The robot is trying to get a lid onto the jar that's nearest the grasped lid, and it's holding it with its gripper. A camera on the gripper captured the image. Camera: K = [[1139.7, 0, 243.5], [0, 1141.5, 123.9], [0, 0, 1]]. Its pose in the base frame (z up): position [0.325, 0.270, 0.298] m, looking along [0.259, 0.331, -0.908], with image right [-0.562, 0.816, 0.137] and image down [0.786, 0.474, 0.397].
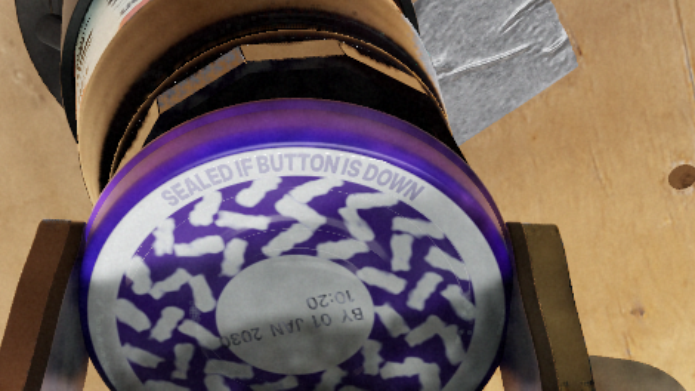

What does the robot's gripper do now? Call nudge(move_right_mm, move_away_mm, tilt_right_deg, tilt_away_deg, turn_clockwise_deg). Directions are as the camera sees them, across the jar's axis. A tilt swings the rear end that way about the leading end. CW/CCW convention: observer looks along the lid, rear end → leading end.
nudge(3.4, -2.4, 11, -4, 0)

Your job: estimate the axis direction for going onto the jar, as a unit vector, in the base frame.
[0.00, 0.00, -1.00]

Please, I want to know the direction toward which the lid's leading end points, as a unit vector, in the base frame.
[-0.20, 0.06, -0.98]

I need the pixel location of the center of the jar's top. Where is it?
[296, 225]

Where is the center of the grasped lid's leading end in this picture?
[294, 282]

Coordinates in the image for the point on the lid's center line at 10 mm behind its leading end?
[295, 324]

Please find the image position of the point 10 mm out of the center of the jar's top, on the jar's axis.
[307, 255]

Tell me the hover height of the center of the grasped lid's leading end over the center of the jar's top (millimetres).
12.2 mm

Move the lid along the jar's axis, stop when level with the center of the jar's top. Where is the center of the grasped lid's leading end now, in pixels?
[281, 243]

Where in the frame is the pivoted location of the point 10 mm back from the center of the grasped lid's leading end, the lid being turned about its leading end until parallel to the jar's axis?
[306, 317]

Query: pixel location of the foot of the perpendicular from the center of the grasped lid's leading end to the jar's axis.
[310, 262]

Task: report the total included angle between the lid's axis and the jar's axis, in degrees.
12°
